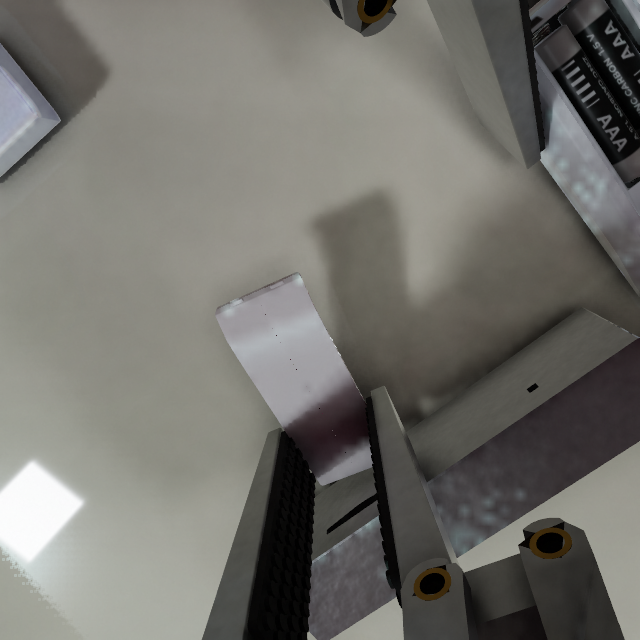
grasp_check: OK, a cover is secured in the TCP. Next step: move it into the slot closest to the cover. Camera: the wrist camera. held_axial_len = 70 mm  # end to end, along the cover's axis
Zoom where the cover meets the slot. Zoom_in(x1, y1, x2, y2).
zoom_in(110, 250, 450, 590)
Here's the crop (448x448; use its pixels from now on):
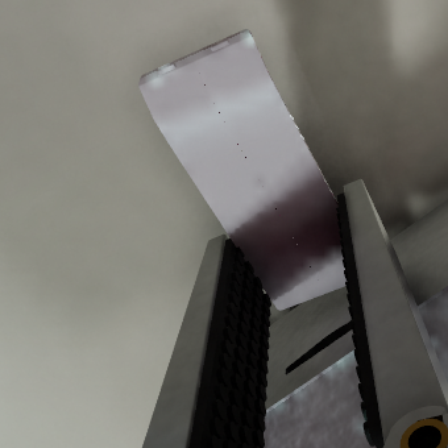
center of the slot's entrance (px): [330, 339]
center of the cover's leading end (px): [326, 290]
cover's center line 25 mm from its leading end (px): [284, 217]
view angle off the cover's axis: 48°
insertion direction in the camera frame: [0.64, 0.76, 0.15]
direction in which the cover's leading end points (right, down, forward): [0.41, 0.79, 0.46]
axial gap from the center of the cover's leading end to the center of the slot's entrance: 4.1 mm
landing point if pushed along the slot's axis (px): [336, 302]
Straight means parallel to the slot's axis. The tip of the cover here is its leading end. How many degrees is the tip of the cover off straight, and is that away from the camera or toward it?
21°, away from the camera
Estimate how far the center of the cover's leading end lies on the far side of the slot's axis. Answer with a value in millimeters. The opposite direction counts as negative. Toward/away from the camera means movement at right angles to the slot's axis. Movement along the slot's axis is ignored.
12.0
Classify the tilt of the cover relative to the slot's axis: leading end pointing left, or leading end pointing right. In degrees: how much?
8° left
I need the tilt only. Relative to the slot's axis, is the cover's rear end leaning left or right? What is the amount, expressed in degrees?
8° right
